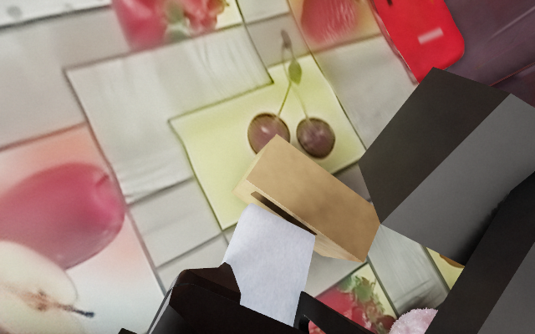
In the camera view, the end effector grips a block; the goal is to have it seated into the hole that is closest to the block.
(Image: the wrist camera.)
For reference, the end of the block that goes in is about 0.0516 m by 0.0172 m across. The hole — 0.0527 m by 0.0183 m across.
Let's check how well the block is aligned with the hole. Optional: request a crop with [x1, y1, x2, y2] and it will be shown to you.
[200, 144, 390, 334]
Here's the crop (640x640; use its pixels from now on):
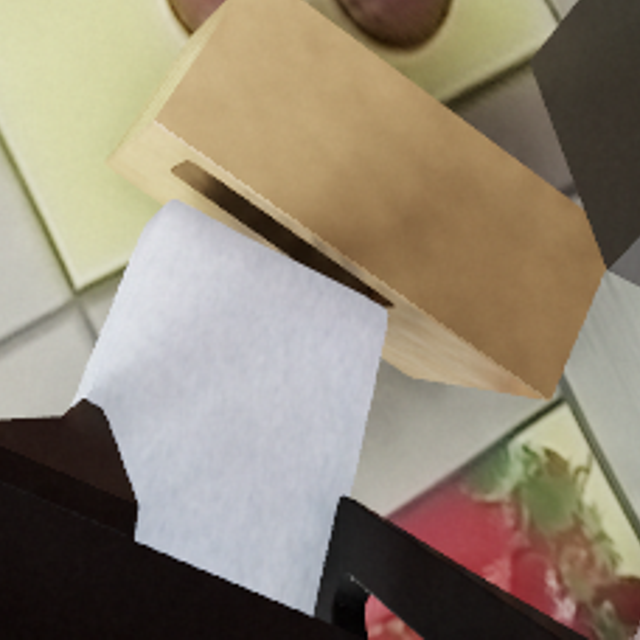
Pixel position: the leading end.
(268, 262)
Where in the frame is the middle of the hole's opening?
(280, 237)
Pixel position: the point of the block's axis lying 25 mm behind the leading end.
(232, 379)
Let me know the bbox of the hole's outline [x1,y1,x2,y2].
[166, 158, 400, 307]
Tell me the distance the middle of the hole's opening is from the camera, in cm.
18.7 cm
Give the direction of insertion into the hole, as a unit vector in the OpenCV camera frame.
[0.51, -0.78, 0.36]
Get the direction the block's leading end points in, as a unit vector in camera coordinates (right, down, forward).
[0.30, -0.75, 0.58]
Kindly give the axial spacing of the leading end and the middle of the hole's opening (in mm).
6
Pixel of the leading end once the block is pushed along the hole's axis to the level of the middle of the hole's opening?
(282, 237)
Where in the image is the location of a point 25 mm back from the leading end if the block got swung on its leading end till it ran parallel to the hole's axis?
(204, 373)
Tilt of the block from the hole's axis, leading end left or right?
Left
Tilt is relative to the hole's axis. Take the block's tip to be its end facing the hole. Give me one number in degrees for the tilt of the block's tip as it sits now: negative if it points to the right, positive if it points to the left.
+12°
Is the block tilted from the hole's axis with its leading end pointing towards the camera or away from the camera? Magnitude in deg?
14° away
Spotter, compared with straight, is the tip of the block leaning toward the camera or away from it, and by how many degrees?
Away from the camera, 14°
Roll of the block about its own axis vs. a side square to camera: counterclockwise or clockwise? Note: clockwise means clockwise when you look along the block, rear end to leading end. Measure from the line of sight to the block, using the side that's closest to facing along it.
Clockwise
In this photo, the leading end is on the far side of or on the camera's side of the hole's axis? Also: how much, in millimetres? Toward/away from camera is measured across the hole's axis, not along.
Can't tell exactly from this view: probably between 9 mm to the camera's side and 2 mm to the far side. I'd look again from closer, or from another side.
